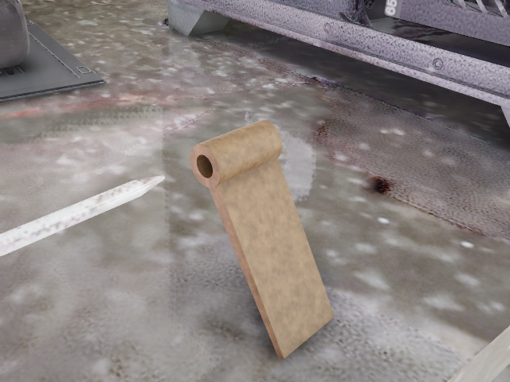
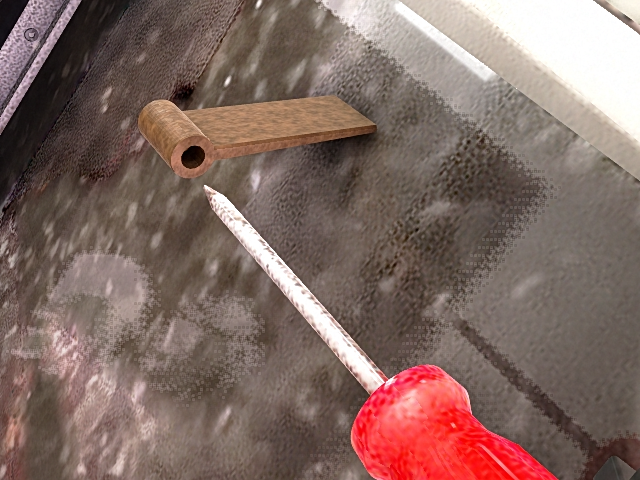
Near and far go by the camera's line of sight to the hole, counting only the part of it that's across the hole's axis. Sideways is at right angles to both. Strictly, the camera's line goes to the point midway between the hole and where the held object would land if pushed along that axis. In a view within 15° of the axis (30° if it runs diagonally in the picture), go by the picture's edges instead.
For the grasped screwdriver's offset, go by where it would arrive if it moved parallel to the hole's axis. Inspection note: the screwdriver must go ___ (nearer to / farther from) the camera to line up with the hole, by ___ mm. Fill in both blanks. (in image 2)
Nearer to, 1.5 mm
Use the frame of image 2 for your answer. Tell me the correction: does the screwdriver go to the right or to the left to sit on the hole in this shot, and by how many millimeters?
To the right, 3.1 millimeters
